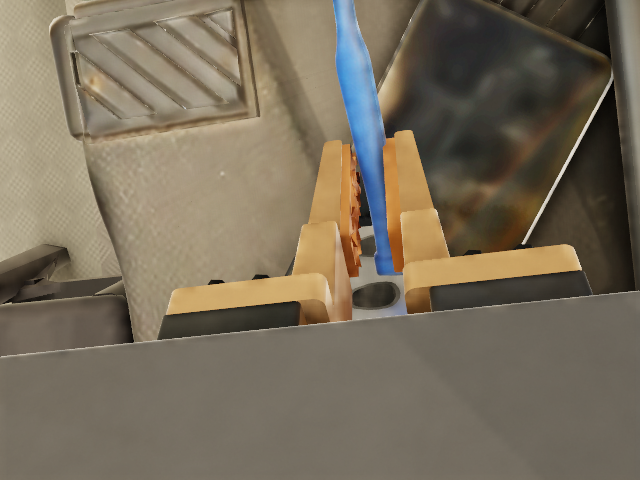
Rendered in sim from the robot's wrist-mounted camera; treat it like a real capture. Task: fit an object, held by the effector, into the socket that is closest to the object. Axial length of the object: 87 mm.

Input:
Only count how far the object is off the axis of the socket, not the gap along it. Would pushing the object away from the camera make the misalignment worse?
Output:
Yes
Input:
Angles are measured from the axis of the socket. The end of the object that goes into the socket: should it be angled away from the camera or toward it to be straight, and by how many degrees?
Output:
Toward the camera, 5°
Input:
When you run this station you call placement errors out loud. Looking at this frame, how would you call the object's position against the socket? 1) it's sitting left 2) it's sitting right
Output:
2
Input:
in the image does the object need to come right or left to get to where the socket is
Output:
left
